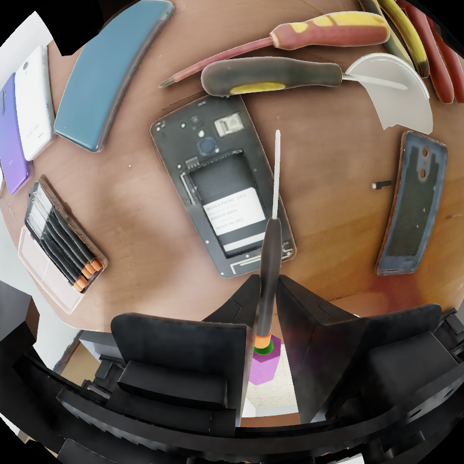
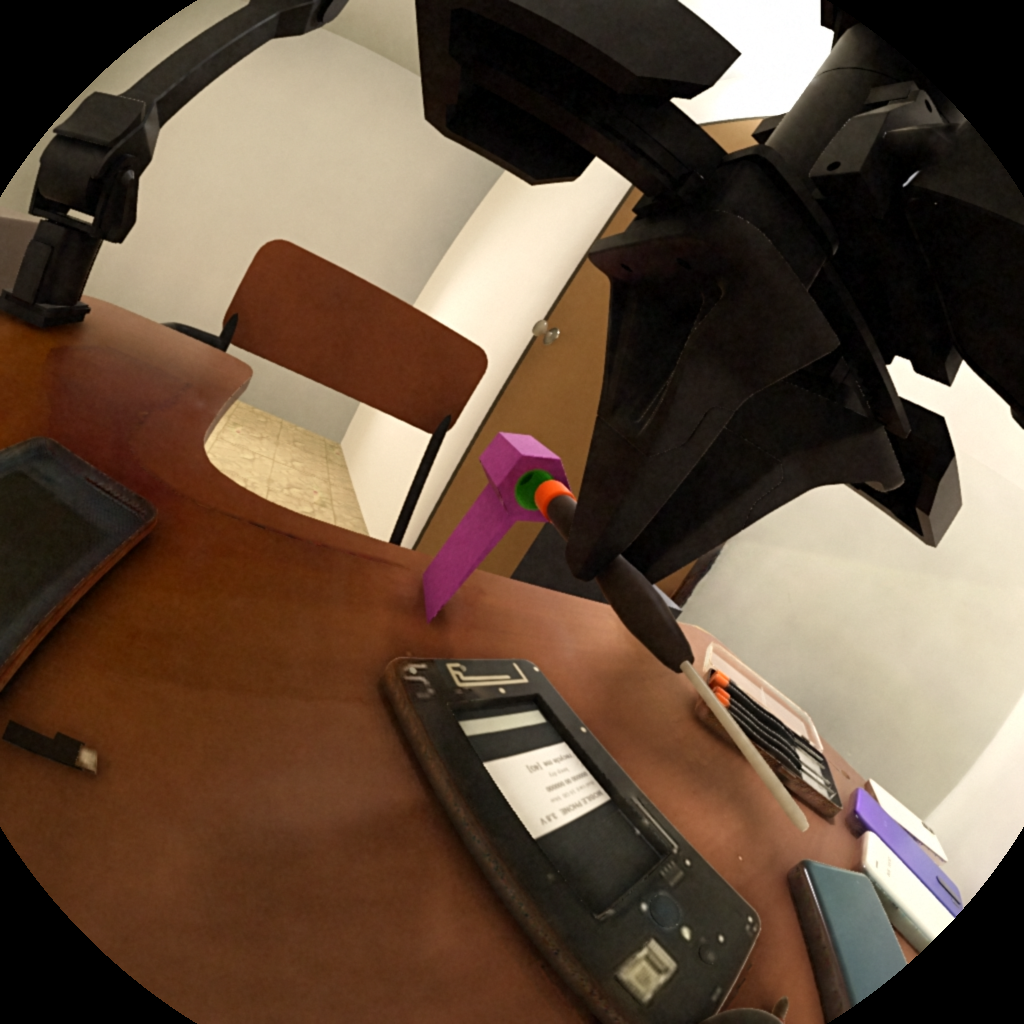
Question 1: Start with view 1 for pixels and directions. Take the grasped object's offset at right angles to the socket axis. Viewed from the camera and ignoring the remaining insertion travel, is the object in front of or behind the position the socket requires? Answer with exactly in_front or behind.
in_front
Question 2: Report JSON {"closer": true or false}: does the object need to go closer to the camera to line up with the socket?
{"closer": false}
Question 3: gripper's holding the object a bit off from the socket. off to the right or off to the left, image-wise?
to the left
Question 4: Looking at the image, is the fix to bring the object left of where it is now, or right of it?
The fix is to bring it right.
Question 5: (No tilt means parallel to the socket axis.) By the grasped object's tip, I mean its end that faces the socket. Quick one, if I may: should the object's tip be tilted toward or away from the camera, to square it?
Away
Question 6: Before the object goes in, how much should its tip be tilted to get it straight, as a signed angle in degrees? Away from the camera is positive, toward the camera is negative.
+2°
